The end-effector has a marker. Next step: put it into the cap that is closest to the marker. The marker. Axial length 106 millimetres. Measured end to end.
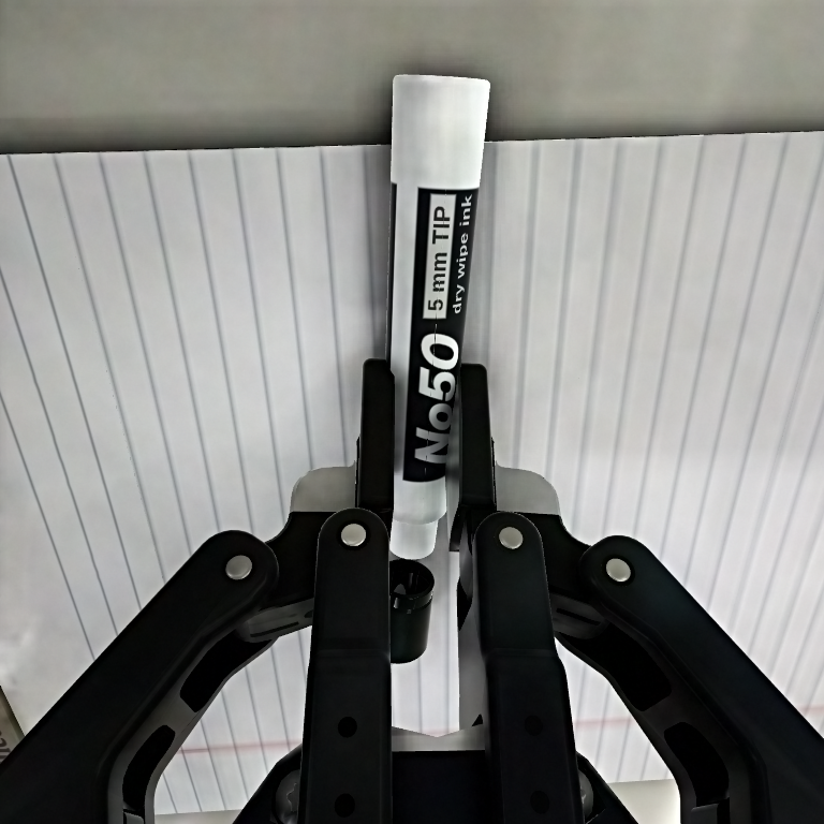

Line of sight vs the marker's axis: 51.3°
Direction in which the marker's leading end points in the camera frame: [-0.05, 0.89, 0.45]
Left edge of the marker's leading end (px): [388, 541]
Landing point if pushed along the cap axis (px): [406, 576]
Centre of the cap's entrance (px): [405, 577]
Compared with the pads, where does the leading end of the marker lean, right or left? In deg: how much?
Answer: Right, 0.6°
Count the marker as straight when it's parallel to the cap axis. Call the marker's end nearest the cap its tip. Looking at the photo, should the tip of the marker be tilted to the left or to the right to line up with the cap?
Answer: To the left.
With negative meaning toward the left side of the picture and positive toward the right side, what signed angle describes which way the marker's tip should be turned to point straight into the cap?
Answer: -4.4°
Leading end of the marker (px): [411, 544]
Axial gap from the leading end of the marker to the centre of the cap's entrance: 10.9 mm
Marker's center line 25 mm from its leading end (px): [416, 461]
